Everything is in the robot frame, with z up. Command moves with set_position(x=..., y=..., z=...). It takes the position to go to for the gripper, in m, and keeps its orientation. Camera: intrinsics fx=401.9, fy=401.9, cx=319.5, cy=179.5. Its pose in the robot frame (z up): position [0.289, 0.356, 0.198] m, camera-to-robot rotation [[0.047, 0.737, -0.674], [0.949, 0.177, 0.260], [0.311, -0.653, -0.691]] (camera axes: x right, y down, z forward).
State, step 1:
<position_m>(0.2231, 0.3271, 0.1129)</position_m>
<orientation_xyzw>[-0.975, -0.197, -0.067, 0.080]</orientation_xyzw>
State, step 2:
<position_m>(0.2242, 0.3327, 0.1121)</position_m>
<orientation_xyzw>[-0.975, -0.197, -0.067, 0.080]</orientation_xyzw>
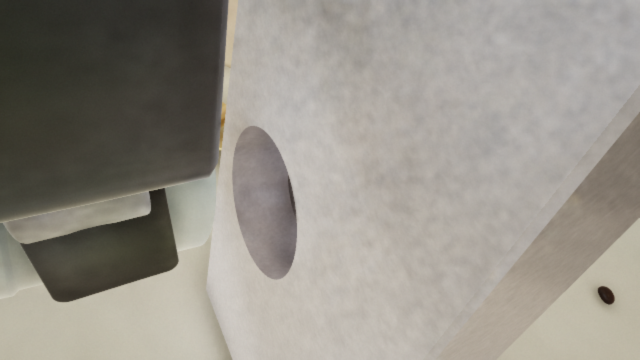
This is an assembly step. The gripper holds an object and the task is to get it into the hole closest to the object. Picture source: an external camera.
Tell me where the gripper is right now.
(0.2242, 0.3327, 0.1121)
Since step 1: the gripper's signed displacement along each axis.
(0.0011, 0.0056, -0.0008)
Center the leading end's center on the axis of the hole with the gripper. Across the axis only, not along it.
set_position(x=0.2348, y=0.3375, z=0.1106)
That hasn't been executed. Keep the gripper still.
set_position(x=0.2242, y=0.3327, z=0.1121)
